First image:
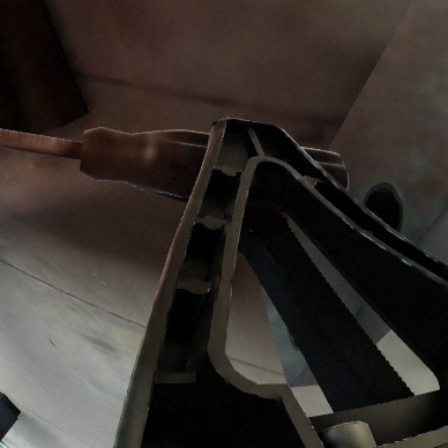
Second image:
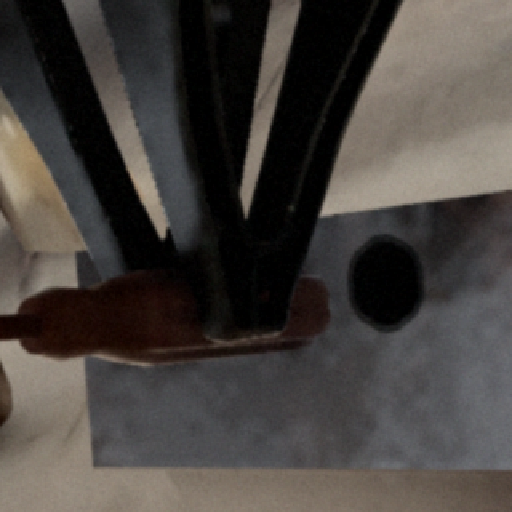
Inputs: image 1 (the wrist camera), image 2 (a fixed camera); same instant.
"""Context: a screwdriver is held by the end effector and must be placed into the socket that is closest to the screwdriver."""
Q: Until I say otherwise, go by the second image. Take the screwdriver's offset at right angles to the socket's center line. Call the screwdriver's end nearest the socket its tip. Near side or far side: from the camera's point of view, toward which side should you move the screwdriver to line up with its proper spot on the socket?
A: Near side
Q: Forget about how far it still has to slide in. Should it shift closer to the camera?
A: Yes
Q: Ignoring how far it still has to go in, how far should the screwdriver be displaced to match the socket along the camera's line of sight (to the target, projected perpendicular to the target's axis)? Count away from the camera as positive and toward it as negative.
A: -6.3 mm
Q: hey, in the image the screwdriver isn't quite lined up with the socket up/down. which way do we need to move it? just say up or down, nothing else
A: up
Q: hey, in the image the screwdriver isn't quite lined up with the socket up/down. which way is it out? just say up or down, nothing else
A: down
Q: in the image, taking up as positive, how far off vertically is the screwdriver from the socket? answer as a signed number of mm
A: -3.3 mm
